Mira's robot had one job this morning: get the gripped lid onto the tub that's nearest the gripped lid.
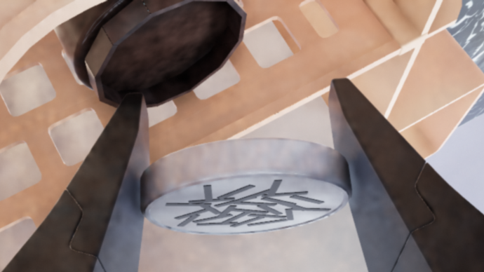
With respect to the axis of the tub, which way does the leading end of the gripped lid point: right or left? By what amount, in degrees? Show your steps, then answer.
Leading end at [244, 175]
10 mm back along its center line: [247, 217]
If it were straight, that would be at [266, 211]
The difference has a component of 18.9 px left
At about 4.39 px/mm, that's 18.9 / 4.39 = 4.3 mm
Its rear end leans asin(4.3 / 10) = 25° that way, so its leading end points right
Final answer: Right, 25°
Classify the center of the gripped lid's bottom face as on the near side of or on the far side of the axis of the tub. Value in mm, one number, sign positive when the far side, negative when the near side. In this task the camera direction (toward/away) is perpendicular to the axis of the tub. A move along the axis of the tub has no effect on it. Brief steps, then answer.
Leading end at [244, 175], tub at [173, 57]
Gap along the axis ≈ 35.0 mm
Pushed straight on, it lands at [174, 62]
Its miss has a component of 4.8 px to the far side
Scale that way ≈ 2.0 px/mm
Offset = 4.8 / 2.0 = 2.4 mm
Final answer: 2.4
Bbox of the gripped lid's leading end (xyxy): [140, 135, 347, 205]
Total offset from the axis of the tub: 2.5 mm
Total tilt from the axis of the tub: 26°
